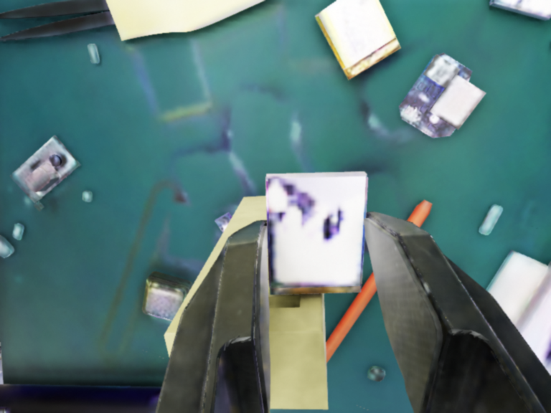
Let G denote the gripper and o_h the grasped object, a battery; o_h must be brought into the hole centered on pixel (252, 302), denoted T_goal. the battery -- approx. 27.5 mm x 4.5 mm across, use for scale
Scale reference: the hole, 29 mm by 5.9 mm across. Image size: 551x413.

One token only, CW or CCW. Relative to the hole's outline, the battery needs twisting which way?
CW
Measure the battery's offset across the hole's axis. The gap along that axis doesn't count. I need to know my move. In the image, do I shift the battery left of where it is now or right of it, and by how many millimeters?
Left of it, 19.1 mm
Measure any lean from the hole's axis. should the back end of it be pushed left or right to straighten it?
left
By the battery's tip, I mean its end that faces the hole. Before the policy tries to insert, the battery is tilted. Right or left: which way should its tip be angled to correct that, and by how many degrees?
Right, 4 degrees
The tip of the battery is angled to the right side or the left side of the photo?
It is angled to the left side.
